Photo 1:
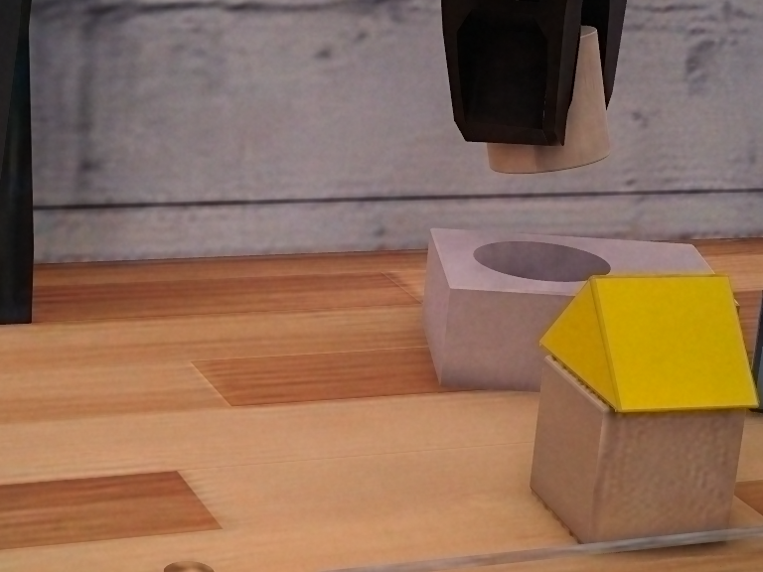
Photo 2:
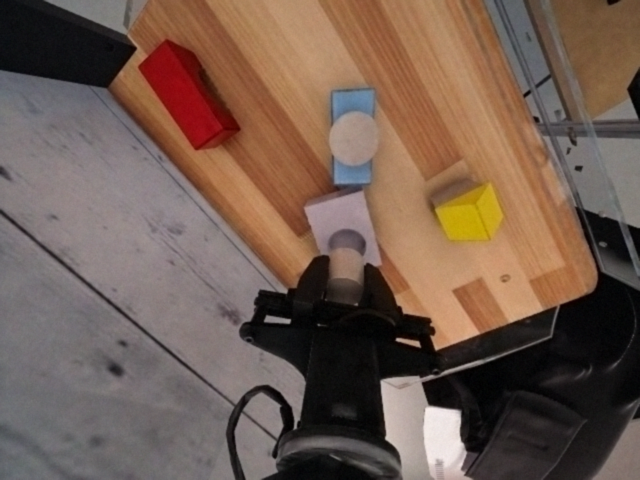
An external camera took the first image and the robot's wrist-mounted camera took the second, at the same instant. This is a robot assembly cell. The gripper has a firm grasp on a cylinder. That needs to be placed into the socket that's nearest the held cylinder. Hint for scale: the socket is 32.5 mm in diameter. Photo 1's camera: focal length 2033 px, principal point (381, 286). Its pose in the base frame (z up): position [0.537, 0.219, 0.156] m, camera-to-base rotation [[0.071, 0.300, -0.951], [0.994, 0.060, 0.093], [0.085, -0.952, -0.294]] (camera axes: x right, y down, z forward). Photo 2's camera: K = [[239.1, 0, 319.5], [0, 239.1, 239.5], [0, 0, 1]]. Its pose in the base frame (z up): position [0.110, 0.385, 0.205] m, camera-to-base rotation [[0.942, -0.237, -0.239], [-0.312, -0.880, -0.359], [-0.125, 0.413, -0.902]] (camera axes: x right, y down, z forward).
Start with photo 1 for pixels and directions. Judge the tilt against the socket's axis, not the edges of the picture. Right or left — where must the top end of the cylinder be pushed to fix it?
It must be pushed to the right.
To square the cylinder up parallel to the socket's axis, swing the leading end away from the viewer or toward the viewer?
Away
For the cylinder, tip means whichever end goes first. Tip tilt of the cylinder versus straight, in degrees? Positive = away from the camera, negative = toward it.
-2°
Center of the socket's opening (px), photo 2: (346, 246)
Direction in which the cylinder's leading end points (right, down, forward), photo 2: [0.13, -0.61, 0.78]
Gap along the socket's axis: 24.1 mm
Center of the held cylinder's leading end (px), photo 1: (550, 160)
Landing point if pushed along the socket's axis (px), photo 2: (345, 247)
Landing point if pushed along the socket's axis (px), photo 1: (538, 259)
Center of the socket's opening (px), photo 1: (541, 260)
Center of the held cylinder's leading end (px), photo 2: (344, 262)
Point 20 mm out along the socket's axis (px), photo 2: (345, 258)
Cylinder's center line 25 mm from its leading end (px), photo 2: (343, 287)
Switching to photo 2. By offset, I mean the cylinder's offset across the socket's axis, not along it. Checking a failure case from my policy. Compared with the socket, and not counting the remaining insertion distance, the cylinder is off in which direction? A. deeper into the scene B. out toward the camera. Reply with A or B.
A
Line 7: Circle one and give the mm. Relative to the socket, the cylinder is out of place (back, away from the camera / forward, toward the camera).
Back, away from the camera, 0.8 mm
